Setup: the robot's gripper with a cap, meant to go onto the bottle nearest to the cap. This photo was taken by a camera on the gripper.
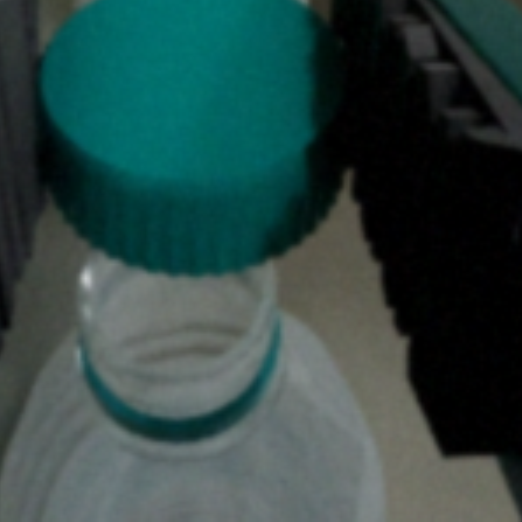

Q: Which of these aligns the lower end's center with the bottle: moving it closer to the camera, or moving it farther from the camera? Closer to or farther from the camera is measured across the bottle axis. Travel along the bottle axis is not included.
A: farther

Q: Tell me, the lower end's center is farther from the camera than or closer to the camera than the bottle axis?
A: closer
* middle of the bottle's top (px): (176, 280)
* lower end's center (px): (196, 144)
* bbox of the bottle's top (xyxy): [76, 200, 276, 380]
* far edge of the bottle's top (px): (173, 200)
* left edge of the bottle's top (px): (75, 288)
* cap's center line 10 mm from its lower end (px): (194, 75)
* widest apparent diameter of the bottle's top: 202 px
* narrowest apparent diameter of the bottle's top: 178 px
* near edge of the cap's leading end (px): (207, 278)
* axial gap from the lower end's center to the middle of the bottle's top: 33.3 mm
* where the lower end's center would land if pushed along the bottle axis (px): (203, 314)
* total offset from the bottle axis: 6.4 mm
